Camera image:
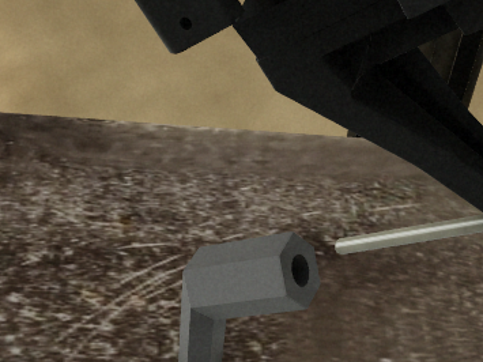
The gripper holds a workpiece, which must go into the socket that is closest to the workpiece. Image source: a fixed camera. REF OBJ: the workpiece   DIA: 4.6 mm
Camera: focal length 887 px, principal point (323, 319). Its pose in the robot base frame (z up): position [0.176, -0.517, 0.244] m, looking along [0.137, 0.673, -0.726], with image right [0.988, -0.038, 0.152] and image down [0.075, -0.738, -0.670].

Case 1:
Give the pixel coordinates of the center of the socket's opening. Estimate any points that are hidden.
(300, 270)
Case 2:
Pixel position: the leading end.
(337, 247)
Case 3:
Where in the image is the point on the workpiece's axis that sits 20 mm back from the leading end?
(399, 236)
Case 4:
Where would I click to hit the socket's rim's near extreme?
(291, 271)
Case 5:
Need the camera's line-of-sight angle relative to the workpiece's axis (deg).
62
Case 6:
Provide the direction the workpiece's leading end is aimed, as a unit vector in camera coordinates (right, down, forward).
[-0.86, 0.10, 0.50]
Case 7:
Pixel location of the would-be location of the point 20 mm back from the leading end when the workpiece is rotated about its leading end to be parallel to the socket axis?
(399, 237)
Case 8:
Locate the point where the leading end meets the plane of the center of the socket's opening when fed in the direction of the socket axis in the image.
(302, 252)
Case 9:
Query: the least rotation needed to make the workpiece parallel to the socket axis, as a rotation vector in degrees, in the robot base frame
[0, 0, -1]
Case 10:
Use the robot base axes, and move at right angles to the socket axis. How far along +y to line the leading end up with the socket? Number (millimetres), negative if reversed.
-5.3
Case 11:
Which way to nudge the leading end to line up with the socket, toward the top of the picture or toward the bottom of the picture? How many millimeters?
5.2 mm down
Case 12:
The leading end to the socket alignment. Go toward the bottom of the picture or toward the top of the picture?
Down
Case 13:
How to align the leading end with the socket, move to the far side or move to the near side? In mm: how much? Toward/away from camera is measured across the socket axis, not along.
2.6 mm to the near side
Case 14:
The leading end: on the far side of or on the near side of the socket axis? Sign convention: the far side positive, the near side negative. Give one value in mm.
2.6
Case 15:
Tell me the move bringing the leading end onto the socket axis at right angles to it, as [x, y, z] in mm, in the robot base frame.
[-0.4, -5.3, -2.4]
